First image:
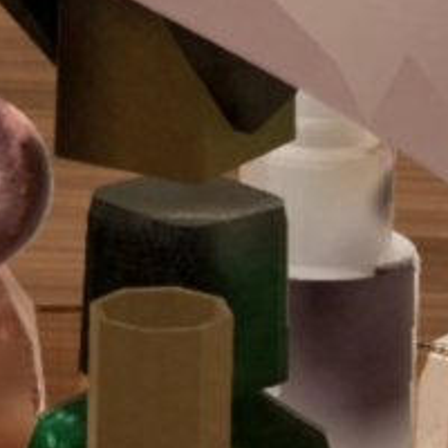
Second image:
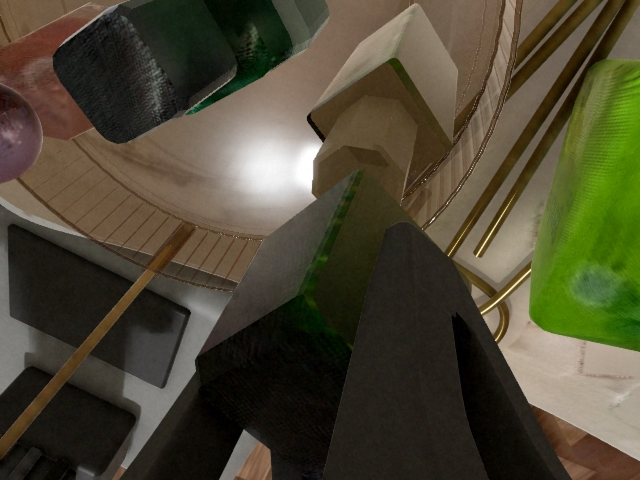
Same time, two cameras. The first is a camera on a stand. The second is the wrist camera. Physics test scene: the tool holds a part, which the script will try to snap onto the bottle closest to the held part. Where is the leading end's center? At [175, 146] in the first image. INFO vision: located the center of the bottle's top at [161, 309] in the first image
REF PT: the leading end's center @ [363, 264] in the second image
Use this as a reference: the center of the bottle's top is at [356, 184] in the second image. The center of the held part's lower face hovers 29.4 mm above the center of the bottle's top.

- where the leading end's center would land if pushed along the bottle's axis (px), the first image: [171, 323]
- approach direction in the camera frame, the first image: [-0.02, 0.95, 0.31]
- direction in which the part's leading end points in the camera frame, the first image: [-0.01, 0.95, 0.32]
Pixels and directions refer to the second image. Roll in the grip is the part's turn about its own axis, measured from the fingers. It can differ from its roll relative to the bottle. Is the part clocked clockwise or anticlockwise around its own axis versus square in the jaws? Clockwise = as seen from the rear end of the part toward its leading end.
anticlockwise
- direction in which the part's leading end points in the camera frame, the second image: [0.24, -0.58, 0.78]
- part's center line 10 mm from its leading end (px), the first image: [176, 85]
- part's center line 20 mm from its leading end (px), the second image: [340, 343]
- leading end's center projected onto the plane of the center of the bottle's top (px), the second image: [386, 188]
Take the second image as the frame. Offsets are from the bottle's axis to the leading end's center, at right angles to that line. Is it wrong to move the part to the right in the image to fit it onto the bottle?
Yes
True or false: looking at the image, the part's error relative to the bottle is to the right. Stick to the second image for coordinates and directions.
True
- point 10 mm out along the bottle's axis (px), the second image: [348, 206]
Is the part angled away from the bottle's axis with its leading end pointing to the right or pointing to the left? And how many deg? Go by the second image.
0.6° left
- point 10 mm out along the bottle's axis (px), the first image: [163, 250]
